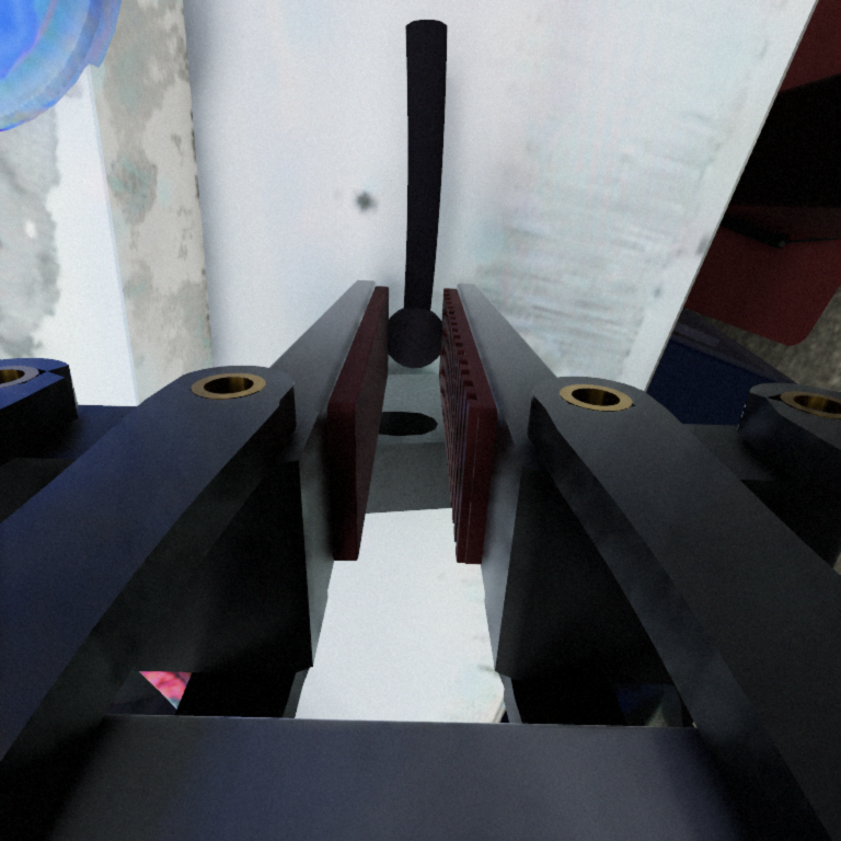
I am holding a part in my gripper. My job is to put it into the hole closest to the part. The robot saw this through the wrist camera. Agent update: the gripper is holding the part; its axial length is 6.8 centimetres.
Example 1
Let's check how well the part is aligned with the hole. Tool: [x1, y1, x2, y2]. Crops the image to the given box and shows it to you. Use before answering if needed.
[220, 70, 650, 500]
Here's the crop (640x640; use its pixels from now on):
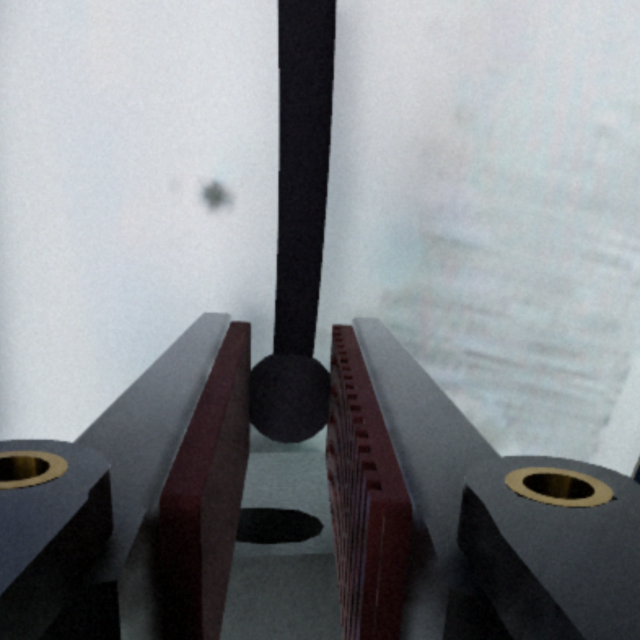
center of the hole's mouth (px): (264, 524)
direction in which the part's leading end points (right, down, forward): [-0.03, 0.93, 0.35]
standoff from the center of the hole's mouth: 13.3 mm
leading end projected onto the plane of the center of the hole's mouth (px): (286, 520)
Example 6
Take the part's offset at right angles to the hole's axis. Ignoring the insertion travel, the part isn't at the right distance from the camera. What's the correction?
Bring it closer to the camera.
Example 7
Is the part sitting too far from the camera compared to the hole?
Yes
